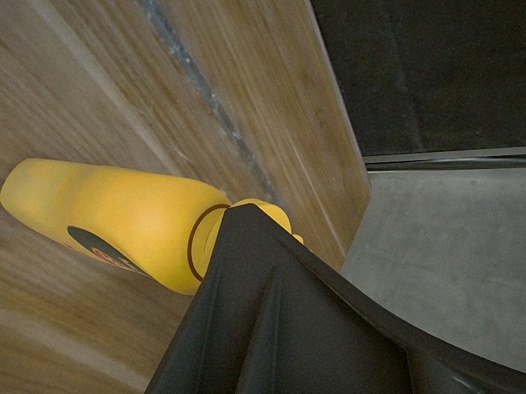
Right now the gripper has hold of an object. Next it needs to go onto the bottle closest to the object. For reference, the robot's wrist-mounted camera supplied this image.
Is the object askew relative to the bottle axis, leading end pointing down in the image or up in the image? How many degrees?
Up, 9 deg
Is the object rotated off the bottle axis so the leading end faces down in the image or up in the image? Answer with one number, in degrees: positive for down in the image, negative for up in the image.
-9
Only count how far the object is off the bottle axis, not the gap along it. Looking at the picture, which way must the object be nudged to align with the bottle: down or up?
Down
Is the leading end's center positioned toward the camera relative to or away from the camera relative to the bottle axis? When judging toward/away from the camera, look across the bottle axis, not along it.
Toward
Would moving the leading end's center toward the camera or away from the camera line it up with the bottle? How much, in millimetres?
Away, 16.2 mm
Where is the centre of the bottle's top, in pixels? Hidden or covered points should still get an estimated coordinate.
(230, 247)
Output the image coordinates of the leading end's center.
(242, 245)
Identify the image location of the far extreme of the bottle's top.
(253, 252)
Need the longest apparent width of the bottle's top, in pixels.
76 px
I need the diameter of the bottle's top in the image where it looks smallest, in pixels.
50 px
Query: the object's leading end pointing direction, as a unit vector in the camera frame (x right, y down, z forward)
[-0.73, -0.24, 0.64]
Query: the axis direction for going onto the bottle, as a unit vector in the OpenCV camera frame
[-0.79, -0.10, 0.61]
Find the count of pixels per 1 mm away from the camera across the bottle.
1.4
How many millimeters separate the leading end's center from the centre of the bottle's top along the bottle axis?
20.2 mm
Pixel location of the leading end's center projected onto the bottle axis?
(263, 255)
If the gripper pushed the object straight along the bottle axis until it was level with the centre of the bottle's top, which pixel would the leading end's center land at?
(208, 237)
